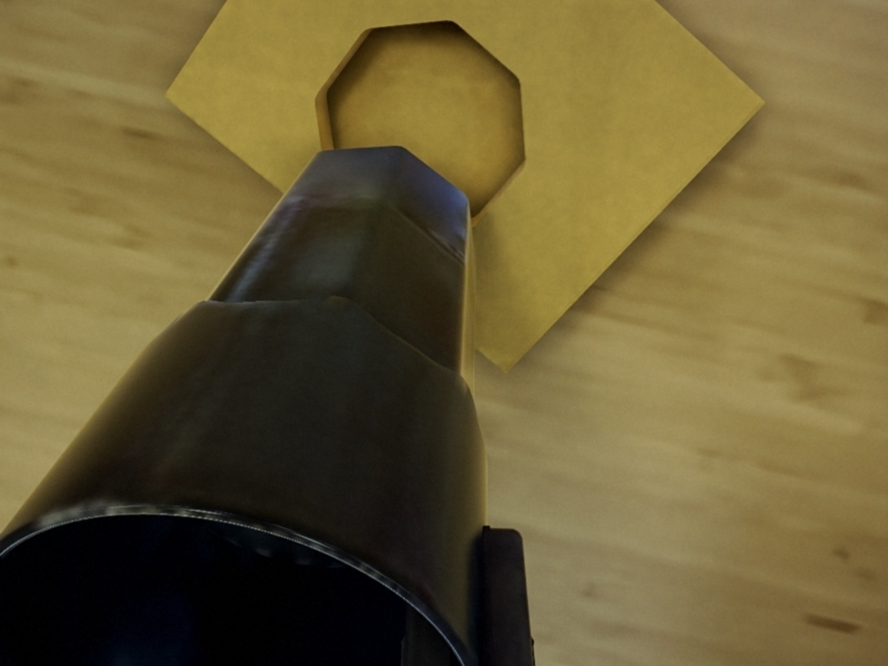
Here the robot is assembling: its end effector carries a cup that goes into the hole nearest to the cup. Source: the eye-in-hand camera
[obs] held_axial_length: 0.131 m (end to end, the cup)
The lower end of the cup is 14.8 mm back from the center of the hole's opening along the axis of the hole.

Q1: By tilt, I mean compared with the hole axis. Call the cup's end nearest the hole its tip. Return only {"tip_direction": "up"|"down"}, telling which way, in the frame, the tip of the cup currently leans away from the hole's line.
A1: {"tip_direction": "up"}
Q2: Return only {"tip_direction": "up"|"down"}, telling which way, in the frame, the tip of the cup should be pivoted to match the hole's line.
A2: {"tip_direction": "down"}
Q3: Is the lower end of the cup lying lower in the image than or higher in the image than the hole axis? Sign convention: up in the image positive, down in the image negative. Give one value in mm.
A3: -25
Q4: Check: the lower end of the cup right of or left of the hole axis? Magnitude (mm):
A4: 10 mm left
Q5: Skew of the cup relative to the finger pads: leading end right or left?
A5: Right
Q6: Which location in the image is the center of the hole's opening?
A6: (419, 132)
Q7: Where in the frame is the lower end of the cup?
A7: (377, 234)
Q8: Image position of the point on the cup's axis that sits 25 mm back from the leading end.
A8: (359, 287)
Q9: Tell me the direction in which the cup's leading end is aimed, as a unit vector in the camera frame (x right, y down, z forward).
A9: [0.11, -0.60, 0.79]
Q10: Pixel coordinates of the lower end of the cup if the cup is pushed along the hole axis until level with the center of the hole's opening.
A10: (386, 220)
